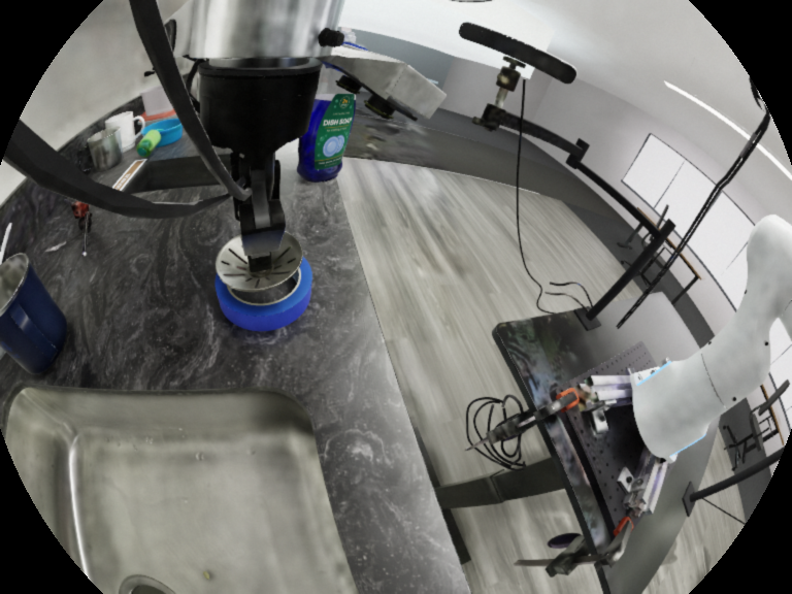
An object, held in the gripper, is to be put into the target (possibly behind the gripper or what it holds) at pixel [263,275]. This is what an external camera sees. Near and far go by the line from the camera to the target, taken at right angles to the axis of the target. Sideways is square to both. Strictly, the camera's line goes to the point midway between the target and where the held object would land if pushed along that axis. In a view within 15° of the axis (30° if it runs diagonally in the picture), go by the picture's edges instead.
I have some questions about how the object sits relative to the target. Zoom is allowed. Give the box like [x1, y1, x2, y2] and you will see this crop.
[190, 210, 320, 340]
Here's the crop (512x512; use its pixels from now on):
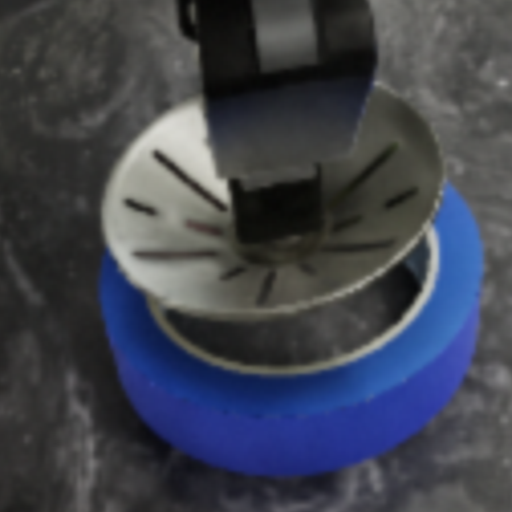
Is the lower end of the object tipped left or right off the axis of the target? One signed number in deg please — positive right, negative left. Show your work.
Lower end at (280, 230)
10 mm back along its center line: (275, 201)
If it were straight, that would be at (277, 201)
The difference has a component of 2.7 px left
At about 4.03 px/mm, that's 2.7 / 4.03 = 0.7 mm
Its rear end leans asin(0.7 / 10) = 4° that way, so its lower end points right
Answer: 4
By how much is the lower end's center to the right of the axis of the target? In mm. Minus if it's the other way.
-1.8
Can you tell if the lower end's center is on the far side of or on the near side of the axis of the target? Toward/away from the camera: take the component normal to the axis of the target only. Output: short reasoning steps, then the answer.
Lower end at (280, 230), target at (289, 254)
Gap along the axis ≈ 17.2 mm
Pushed straight in, it lands at (285, 279)
Its miss has a component of 23.4 px to the near side
Scale that way ≈ 2.76 px/mm
Offset = 23.4 / 2.76 = 8.5 mm
Answer: near side
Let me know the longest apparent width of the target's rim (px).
282
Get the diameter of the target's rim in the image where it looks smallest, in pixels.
206
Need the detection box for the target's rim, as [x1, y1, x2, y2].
[149, 159, 430, 366]
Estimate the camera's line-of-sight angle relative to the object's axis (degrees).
45
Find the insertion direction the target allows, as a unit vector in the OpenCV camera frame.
[-0.26, 0.65, 0.72]
